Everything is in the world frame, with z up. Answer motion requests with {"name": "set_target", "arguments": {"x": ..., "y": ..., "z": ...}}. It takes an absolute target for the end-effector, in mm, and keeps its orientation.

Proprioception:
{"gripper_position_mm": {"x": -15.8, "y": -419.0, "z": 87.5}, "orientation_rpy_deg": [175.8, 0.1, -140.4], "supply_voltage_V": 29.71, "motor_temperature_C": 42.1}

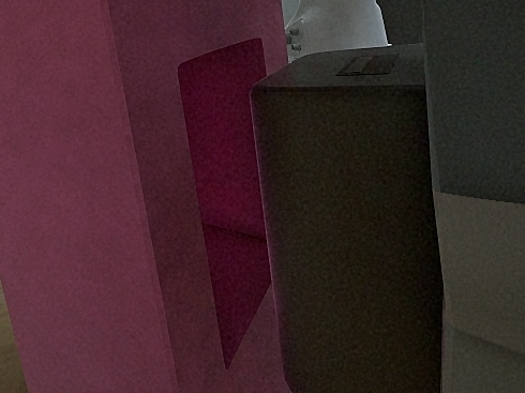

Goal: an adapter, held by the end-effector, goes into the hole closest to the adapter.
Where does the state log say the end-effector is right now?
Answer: {"x": -15.8, "y": -419.0, "z": 87.5}
